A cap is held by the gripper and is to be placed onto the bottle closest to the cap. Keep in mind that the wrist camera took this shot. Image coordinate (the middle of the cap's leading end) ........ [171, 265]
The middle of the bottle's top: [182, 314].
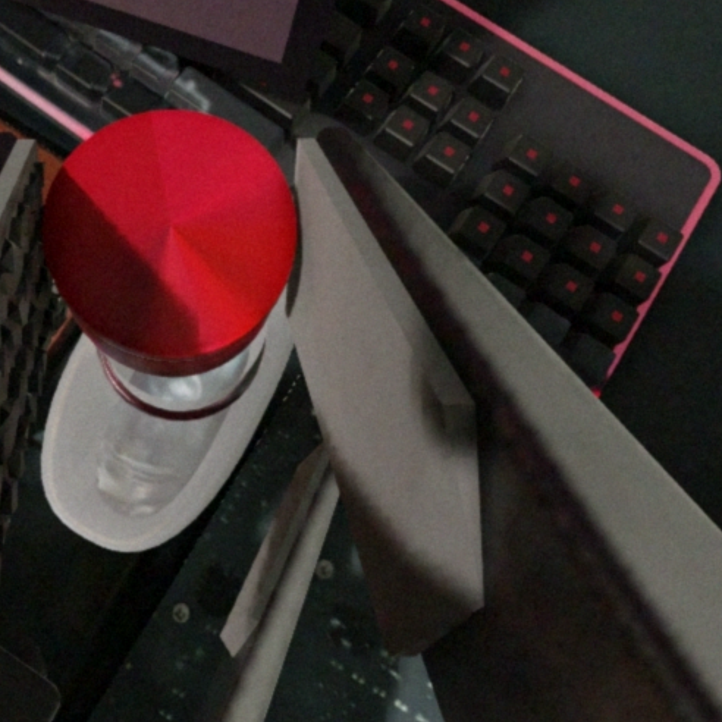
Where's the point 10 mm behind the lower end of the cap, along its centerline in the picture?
[171, 245]
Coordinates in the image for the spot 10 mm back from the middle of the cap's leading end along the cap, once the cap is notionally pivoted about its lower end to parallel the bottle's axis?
[171, 244]
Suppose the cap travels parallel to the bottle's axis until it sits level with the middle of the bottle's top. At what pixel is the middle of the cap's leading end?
[171, 279]
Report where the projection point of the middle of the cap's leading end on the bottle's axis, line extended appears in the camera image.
[183, 302]
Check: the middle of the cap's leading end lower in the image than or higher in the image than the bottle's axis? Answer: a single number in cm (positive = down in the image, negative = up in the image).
-0.52
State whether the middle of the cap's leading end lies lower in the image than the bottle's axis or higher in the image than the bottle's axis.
higher
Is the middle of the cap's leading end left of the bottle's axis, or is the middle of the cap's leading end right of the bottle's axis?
left
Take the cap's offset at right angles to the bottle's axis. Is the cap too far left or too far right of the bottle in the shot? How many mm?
Left, 1.6 mm
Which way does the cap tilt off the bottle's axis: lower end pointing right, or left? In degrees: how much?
0°
